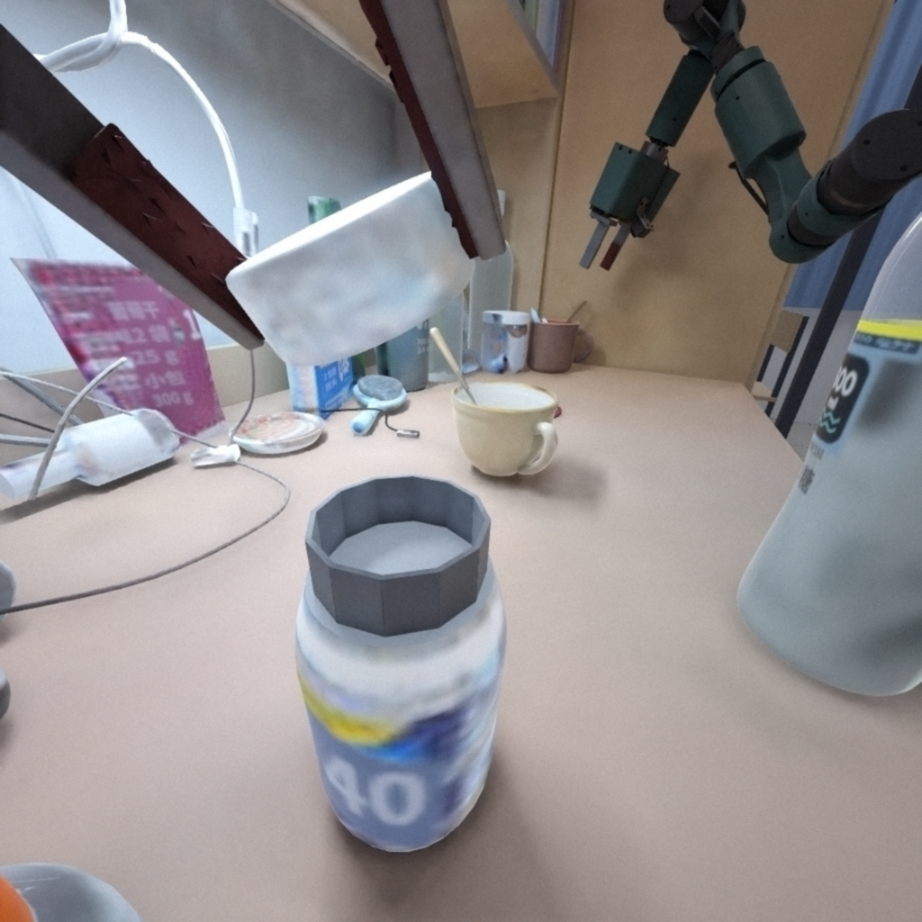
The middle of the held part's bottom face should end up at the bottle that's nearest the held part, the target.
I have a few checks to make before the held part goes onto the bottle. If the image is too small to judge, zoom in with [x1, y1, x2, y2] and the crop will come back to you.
[10, 160, 530, 680]
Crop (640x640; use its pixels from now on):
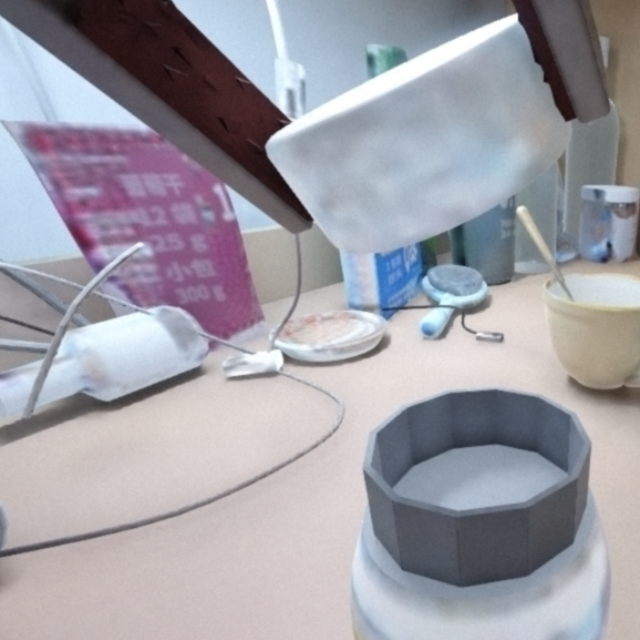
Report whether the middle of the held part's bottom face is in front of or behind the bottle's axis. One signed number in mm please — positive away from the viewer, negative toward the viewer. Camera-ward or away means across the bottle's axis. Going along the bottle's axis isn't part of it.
20
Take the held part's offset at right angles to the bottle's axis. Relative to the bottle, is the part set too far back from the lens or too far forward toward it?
Too far back from the lens, 20 mm.
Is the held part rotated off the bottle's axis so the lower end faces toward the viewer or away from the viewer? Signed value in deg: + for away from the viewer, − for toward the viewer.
11
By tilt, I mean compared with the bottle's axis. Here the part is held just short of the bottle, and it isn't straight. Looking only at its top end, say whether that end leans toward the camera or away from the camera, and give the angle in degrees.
Toward the camera, 11°
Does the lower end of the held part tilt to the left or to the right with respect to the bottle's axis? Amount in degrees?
25° right
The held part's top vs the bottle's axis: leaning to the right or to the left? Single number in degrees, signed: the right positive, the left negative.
-25
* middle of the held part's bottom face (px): [452, 183]
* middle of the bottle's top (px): [479, 438]
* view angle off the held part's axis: 76°
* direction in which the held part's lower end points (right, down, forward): [0.35, 0.71, 0.61]
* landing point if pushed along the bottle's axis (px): [463, 392]
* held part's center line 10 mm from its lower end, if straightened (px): [448, 126]
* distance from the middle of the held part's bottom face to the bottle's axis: 21 mm
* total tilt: 27°
